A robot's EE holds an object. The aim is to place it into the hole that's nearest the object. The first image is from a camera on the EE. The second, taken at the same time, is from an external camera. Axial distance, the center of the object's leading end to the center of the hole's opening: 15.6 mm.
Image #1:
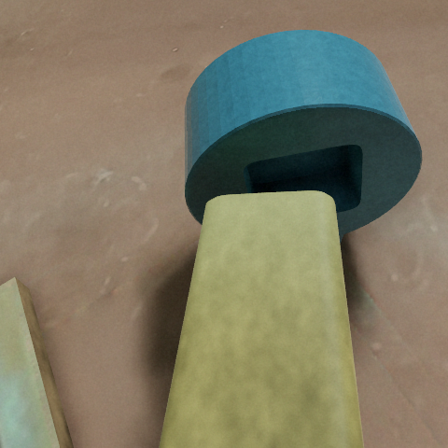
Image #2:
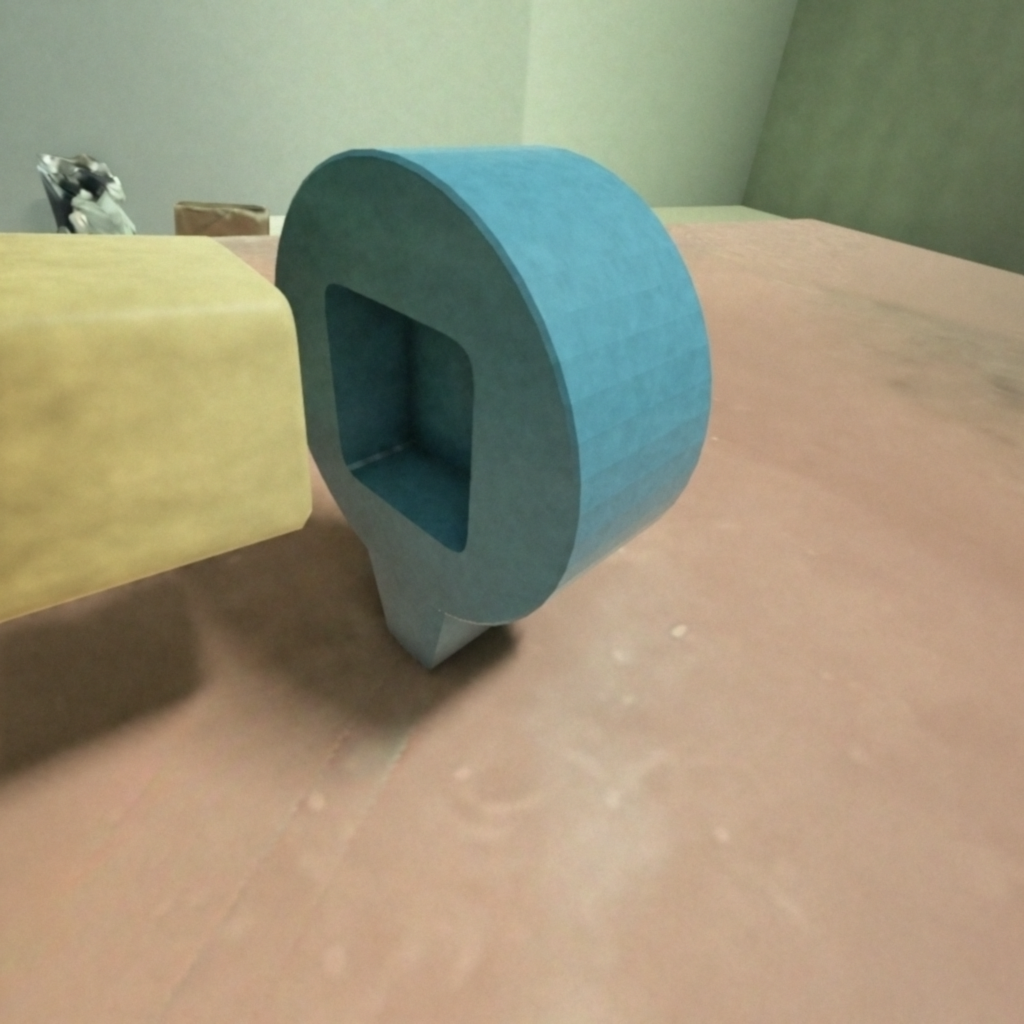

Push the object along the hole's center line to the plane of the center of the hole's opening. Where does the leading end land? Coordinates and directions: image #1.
[268, 182]
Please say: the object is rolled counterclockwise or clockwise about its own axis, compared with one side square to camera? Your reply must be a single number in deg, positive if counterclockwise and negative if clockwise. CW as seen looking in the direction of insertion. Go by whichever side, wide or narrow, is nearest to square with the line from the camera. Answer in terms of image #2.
-23
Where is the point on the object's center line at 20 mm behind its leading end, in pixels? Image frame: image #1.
[273, 290]
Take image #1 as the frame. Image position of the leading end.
[275, 225]
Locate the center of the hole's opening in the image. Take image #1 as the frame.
[305, 188]
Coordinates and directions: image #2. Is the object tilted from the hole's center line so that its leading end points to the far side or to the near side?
near side
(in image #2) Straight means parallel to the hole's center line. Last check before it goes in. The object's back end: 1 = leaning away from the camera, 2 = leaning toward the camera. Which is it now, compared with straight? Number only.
1
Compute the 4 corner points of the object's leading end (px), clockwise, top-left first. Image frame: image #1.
[205, 192], [331, 185], [336, 253], [229, 257]
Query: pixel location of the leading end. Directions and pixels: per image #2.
[268, 381]
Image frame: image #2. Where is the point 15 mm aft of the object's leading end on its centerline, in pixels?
[165, 395]
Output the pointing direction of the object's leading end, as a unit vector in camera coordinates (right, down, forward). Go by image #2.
[0.80, -0.26, 0.54]
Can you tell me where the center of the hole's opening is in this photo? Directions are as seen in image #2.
[395, 421]
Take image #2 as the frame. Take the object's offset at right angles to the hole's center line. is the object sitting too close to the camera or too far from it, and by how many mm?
too far from the camera, 6.7 mm
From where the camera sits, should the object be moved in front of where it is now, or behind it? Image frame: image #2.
in front
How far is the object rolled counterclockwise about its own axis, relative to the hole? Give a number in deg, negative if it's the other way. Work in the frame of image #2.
1
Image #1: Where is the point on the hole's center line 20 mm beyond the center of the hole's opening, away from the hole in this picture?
[318, 242]
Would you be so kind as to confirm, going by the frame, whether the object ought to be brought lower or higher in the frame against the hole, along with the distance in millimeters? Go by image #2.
Lower, 12.5 mm
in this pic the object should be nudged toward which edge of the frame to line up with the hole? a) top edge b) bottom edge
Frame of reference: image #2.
b
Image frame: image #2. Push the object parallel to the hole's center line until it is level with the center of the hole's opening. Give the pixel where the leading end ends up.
[352, 358]
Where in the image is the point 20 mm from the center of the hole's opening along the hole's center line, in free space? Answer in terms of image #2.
[289, 460]
